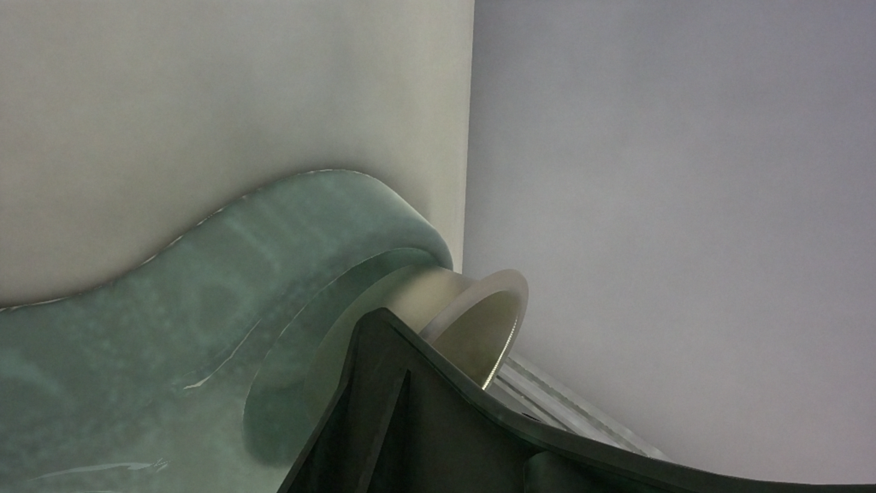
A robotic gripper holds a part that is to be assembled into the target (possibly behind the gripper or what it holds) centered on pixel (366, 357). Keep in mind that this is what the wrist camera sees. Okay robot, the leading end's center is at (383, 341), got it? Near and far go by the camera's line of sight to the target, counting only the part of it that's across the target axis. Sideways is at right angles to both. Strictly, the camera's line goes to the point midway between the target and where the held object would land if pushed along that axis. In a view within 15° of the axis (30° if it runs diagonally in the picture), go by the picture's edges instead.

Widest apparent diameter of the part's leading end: 195 px
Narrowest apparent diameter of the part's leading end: 87 px
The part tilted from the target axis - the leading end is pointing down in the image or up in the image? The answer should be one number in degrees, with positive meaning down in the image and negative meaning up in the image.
-1.1
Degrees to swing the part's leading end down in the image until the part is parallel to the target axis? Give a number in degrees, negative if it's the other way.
1.1
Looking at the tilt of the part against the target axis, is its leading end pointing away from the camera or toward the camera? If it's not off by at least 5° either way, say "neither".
neither
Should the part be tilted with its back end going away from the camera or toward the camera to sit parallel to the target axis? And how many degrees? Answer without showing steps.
Toward, 1.1°
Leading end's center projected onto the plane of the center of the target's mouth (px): (380, 339)
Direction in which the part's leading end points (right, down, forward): [-0.74, -0.47, 0.49]
